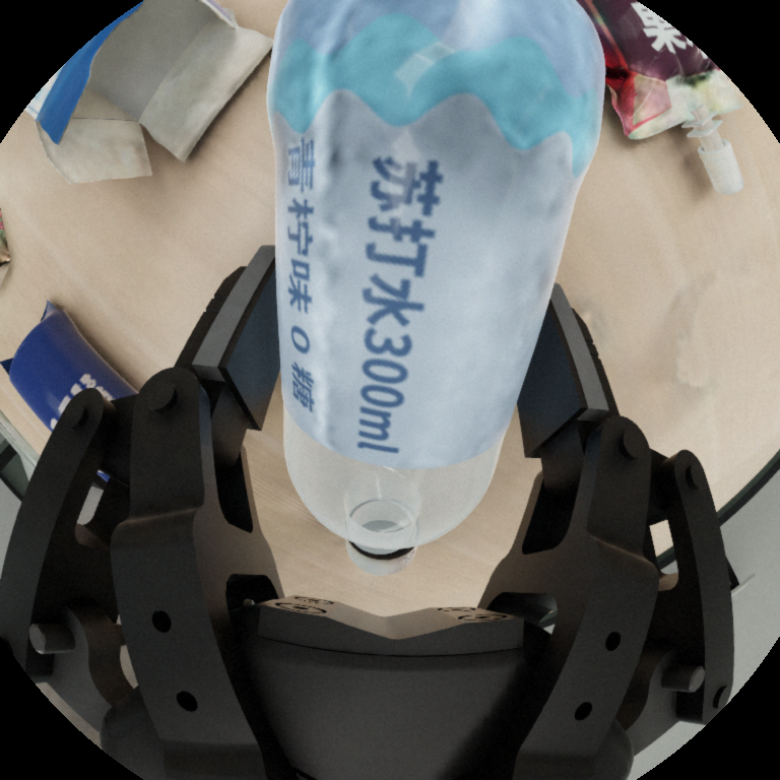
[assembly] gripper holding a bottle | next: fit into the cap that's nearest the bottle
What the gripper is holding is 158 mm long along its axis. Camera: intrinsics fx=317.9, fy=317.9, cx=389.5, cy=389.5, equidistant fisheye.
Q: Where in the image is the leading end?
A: x=379, y=525
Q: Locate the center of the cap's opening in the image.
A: x=383, y=526
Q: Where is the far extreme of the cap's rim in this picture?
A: x=384, y=500
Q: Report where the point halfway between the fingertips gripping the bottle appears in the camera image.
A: x=409, y=292
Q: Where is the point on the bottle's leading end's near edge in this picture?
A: x=377, y=554
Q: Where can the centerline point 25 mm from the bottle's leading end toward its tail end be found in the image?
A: x=384, y=488
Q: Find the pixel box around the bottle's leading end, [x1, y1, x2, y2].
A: [346, 499, 411, 554]
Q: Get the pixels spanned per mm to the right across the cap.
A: 2.5
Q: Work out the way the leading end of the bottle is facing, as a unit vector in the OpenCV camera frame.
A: [-0.09, 0.81, 0.58]
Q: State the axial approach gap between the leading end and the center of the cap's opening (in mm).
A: 3.3
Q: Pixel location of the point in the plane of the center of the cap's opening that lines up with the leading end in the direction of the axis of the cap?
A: x=379, y=530
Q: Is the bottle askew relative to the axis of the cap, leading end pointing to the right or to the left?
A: left
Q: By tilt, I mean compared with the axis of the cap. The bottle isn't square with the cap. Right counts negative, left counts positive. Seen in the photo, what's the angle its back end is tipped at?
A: -2°
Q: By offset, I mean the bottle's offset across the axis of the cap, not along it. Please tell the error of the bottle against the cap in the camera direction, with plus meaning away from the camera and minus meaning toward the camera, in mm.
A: -1.9 mm
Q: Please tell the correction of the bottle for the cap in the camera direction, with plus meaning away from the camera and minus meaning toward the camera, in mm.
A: +1.9 mm
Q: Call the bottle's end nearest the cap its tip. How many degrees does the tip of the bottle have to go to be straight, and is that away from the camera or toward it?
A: 3°, toward the camera
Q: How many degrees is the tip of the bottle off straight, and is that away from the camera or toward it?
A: 3°, away from the camera
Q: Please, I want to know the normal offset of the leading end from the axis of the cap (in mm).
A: 2.4
